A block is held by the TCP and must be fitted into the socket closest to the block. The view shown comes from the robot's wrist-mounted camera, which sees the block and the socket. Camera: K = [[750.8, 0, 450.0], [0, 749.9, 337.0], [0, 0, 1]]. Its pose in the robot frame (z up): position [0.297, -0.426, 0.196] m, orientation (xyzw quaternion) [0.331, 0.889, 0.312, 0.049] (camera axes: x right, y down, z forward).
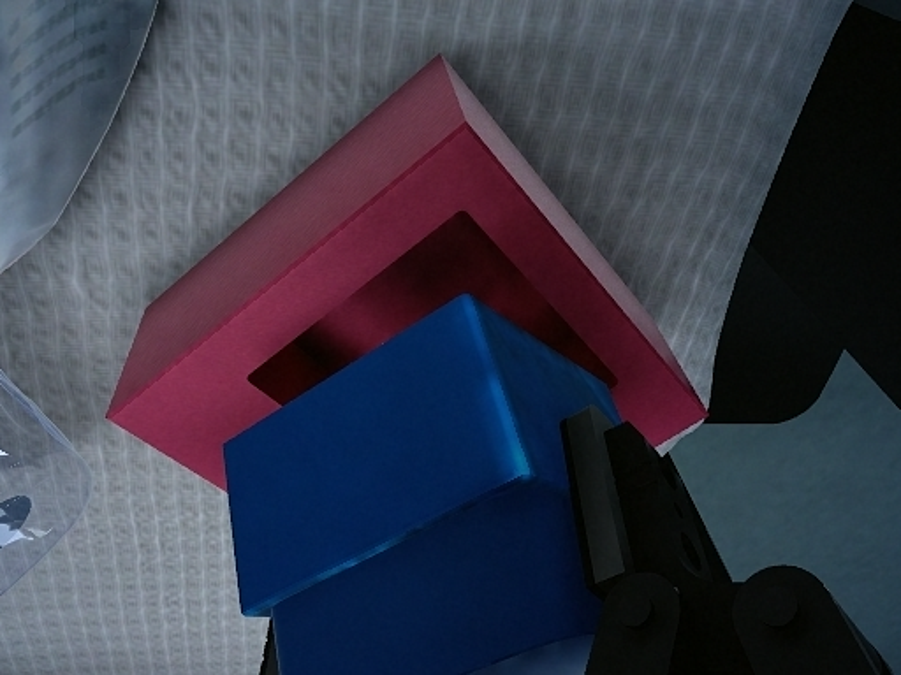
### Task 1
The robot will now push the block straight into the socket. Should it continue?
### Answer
Not yet. Swing the block's back end 6° left and 22° towards the camera, pivoting on its leading end. Move the block 4.0 mm right and 7.1 mm away from the camera. Then slide it straight in.
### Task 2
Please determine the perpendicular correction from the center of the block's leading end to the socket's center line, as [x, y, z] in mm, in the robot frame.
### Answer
[0.5, 8.1, 0.0]
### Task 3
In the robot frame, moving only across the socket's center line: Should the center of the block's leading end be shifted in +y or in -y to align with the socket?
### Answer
+y
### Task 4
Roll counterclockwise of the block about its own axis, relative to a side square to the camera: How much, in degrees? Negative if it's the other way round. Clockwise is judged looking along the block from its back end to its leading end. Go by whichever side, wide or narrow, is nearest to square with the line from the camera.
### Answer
30
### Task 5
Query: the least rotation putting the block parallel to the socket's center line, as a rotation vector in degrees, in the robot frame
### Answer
[22, -7, 0]
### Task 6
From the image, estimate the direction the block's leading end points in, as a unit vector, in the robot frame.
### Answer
[-0.11, -0.37, -0.92]
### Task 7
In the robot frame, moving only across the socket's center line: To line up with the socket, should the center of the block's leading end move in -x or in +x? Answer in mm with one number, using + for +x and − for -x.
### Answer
0.5
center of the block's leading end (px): [428, 413]
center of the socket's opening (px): [440, 380]
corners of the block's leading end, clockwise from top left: [218, 446], [465, 291], [608, 385], [404, 491]
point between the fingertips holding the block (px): [456, 512]
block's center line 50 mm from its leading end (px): [490, 640]
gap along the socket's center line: 19.4 mm
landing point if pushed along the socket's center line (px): [420, 361]
